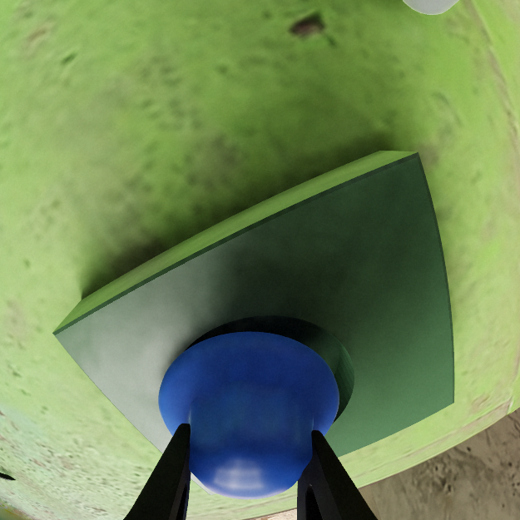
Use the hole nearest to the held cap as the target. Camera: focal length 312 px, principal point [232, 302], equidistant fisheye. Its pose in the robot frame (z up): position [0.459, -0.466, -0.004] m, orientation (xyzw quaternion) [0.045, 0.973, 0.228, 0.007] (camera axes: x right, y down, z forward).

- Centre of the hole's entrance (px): [263, 397]
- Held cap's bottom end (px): [248, 406]
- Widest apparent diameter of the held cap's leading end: 177 px
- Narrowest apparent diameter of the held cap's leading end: 125 px
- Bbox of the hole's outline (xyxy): [169, 315, 354, 452]
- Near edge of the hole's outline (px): [257, 316]
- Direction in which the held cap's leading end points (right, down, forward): [0.04, -0.45, 0.89]
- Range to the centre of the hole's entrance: 10.1 cm
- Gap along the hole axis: 2.7 mm
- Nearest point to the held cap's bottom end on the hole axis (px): [264, 403]
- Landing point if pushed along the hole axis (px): [248, 400]
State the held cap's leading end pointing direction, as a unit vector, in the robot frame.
[-0.04, 0.00, -1.00]
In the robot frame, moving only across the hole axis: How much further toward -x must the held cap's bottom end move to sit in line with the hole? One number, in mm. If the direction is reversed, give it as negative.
4.9
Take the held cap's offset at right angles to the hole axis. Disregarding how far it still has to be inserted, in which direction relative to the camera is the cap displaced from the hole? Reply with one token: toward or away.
away
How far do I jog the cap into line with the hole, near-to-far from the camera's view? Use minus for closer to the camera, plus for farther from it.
-0.7 mm
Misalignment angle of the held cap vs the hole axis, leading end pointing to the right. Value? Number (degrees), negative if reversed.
2
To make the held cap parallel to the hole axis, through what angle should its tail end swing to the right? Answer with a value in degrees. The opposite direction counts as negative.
2
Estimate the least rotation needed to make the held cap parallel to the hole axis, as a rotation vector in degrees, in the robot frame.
[0, -2, 0]
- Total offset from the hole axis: 5.0 mm
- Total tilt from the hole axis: 2°
